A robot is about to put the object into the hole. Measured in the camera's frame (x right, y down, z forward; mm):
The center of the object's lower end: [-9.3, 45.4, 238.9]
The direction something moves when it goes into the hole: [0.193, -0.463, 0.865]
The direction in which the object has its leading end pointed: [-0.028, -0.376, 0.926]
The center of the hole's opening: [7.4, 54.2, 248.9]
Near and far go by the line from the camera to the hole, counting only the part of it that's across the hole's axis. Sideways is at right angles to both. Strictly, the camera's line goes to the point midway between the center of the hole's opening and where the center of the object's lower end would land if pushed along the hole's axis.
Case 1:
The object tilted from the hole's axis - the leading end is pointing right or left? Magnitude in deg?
10.9° left

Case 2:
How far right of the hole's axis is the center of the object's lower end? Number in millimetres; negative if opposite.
-18.0

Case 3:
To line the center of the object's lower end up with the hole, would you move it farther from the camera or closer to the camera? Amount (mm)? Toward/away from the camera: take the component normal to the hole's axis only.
8.6 mm farther

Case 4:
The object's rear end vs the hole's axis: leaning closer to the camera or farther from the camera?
closer
